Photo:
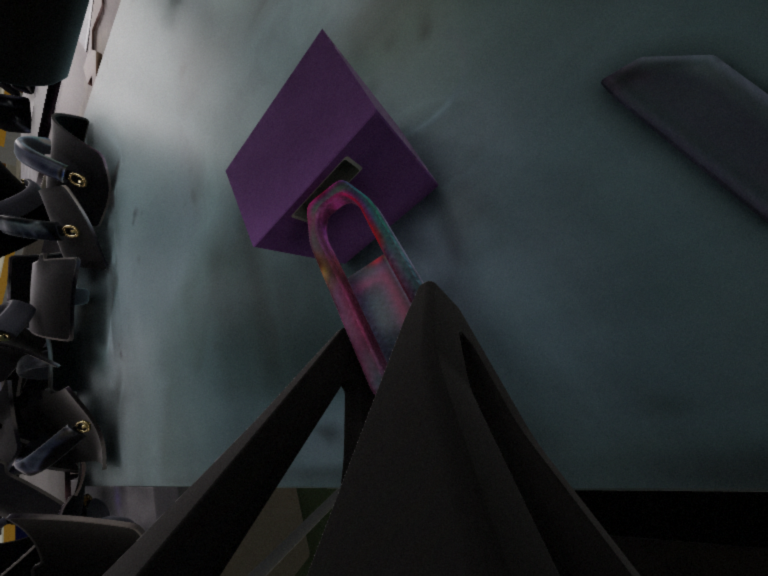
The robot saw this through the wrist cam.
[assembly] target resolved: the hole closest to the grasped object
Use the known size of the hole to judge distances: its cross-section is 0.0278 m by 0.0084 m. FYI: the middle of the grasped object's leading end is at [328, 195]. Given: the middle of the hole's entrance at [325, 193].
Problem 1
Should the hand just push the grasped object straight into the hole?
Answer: No. Turn the grasped object 11 degrees anticlockwise, as seen from its rear end. Then guide it straight in.
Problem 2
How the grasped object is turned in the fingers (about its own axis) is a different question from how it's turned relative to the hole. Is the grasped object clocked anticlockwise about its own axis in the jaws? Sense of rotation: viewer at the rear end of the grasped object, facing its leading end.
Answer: No
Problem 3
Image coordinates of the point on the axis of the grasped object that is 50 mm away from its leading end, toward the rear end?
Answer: [390, 318]
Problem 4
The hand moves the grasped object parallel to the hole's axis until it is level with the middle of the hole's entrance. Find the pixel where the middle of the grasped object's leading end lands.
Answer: [327, 193]
